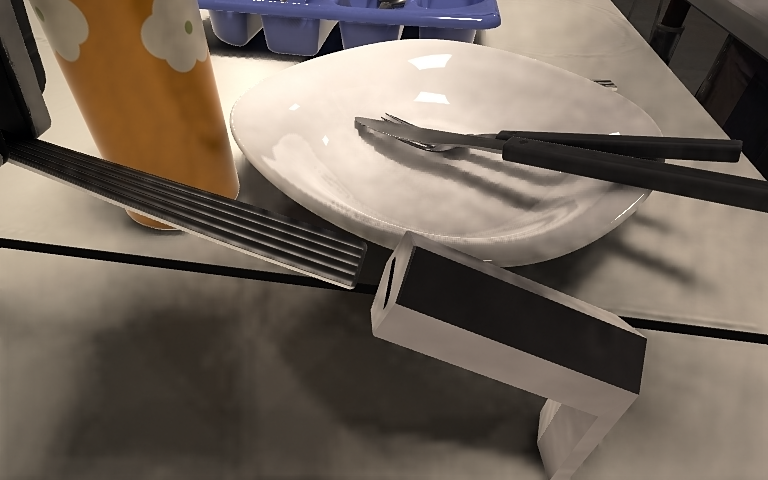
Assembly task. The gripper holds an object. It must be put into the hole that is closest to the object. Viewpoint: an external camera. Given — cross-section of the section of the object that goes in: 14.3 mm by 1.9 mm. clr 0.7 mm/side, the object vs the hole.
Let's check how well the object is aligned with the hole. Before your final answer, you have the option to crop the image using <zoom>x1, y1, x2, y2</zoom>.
<zoom>140, 120, 460, 440</zoom>
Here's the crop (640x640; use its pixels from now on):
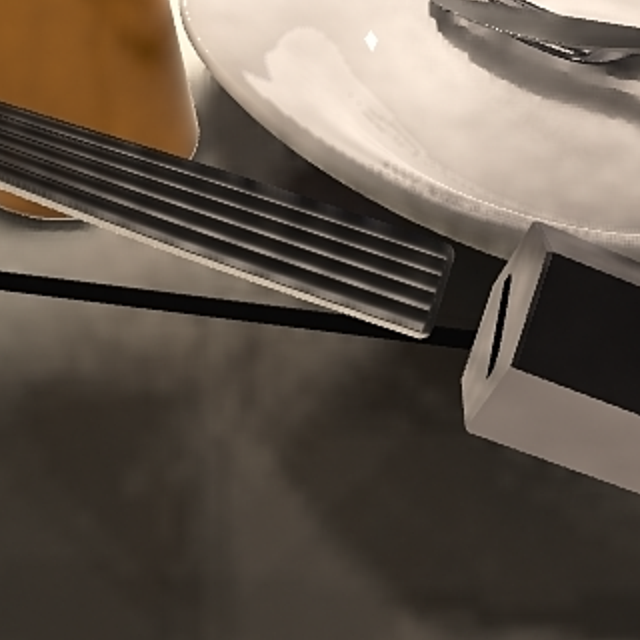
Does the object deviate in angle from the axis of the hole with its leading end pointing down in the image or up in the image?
Up
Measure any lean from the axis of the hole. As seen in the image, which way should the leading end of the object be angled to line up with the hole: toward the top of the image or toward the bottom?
bottom
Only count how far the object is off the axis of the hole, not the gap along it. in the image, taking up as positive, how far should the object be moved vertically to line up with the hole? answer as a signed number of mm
-1 mm
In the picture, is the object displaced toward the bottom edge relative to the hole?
No
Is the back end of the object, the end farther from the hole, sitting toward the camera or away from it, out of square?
Away from it
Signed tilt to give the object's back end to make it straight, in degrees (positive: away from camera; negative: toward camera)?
-6°
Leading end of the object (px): (444, 291)
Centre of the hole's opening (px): (500, 321)
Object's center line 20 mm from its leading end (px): (276, 235)
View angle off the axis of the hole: 78 deg
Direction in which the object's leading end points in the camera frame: [0.95, 0.32, 0.06]
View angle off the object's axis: 88 deg
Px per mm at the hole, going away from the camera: 1.8
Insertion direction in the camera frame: [0.92, 0.37, 0.16]
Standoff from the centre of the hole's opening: 8 mm
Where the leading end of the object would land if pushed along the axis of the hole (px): (505, 315)
